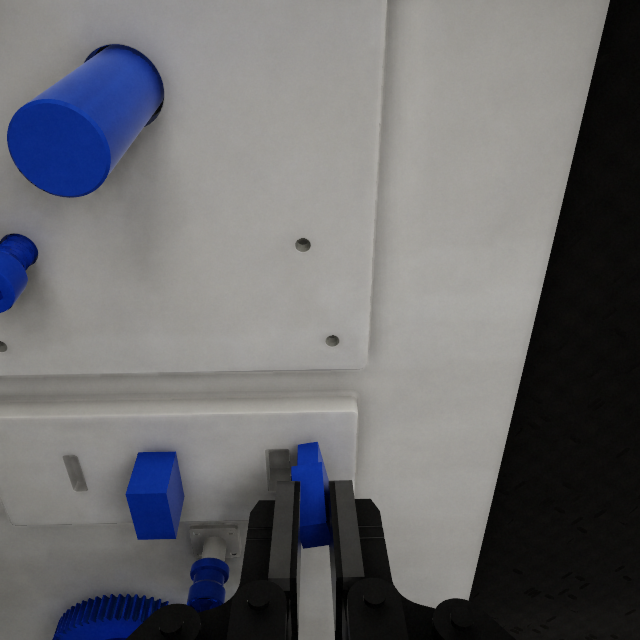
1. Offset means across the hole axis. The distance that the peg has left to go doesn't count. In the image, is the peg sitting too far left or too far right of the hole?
Right

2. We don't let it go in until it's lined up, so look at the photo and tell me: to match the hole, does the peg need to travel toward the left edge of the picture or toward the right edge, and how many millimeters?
Toward the left edge, 11.2 mm

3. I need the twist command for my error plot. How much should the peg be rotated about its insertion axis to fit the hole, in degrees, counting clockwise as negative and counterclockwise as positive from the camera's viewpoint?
-11°

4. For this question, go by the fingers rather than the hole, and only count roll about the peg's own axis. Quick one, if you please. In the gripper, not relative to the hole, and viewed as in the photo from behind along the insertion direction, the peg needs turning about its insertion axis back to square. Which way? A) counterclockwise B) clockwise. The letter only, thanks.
B

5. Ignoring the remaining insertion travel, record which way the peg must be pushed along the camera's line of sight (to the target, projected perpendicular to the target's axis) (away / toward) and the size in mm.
Away, 5.4 mm

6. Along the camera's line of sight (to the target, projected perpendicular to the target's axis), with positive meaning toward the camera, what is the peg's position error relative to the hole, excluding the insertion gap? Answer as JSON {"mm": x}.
{"mm": 5.4}

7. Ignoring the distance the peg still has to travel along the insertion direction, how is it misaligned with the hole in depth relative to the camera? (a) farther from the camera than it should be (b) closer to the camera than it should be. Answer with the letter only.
b
